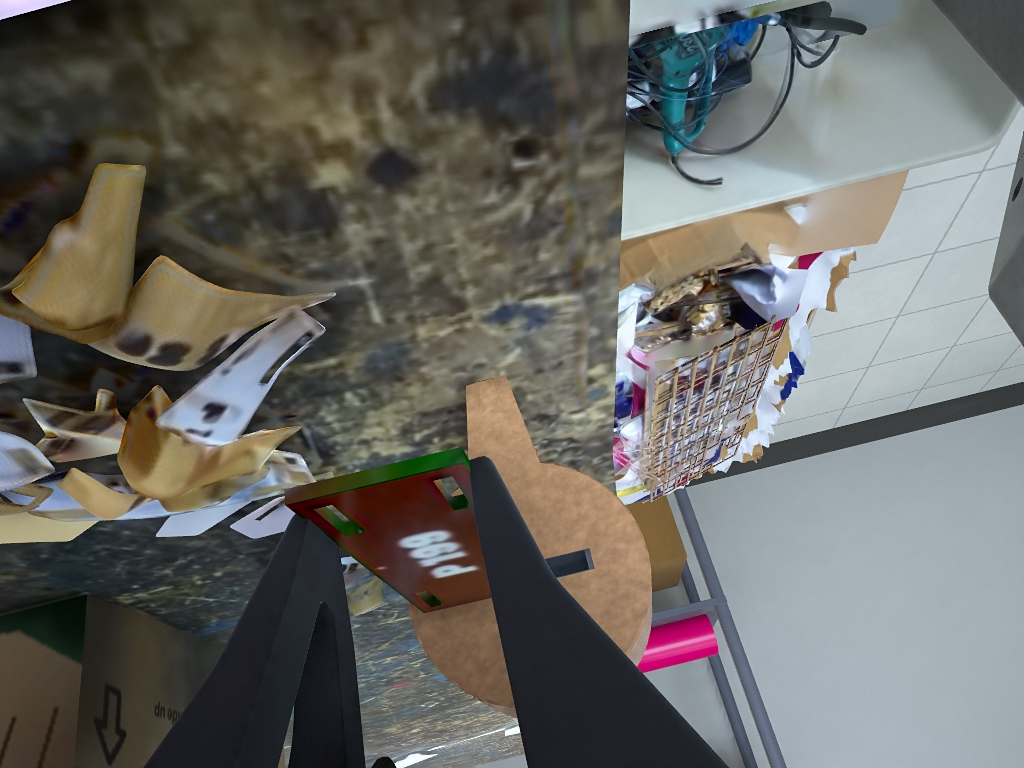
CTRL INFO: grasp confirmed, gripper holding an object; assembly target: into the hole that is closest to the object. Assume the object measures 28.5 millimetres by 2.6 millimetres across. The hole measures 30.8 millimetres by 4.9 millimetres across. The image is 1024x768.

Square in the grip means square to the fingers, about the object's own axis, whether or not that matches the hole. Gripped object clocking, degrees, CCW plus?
-2°

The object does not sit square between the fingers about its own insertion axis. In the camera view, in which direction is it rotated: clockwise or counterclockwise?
Clockwise

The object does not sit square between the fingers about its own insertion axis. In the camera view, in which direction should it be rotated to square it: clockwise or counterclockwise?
Counterclockwise

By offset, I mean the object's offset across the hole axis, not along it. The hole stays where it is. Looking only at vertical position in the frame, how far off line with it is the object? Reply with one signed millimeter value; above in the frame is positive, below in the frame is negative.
-4.6 mm

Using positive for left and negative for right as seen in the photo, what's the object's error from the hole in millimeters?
+11.7 mm

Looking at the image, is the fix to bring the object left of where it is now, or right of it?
The fix is to bring it right.

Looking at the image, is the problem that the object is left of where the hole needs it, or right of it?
It's left of it.
